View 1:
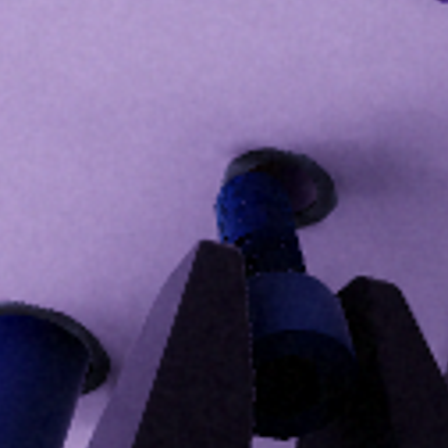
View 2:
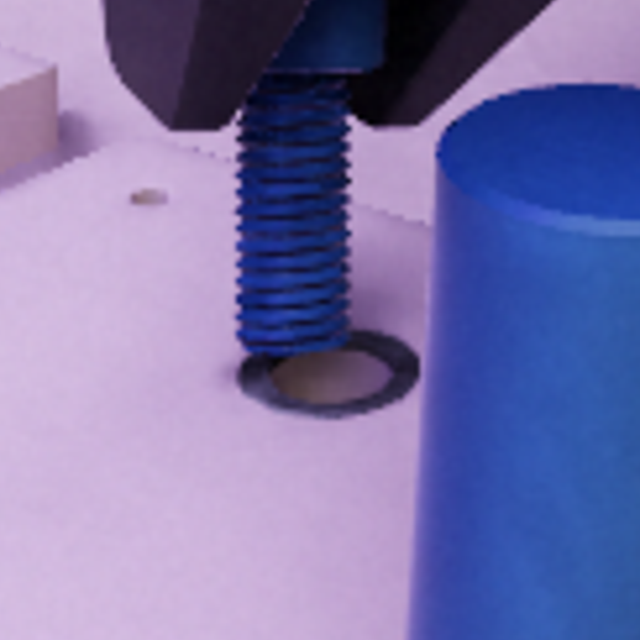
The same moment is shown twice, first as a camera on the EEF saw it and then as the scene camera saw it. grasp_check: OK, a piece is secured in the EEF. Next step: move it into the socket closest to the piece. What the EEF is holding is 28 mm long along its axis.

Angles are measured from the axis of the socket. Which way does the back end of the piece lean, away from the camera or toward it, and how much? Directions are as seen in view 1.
Toward the camera, 14 degrees.
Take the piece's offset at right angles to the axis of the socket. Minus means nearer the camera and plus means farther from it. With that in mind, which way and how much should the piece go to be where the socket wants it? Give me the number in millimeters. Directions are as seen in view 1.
+1.3 mm
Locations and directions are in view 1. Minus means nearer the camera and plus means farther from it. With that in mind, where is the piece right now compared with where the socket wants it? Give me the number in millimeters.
-1.3 mm
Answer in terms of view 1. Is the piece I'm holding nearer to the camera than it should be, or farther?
It's nearer than it should be.
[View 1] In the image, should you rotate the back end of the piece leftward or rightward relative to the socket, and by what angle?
Leftward, 13°
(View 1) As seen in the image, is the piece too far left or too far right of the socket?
Too far left
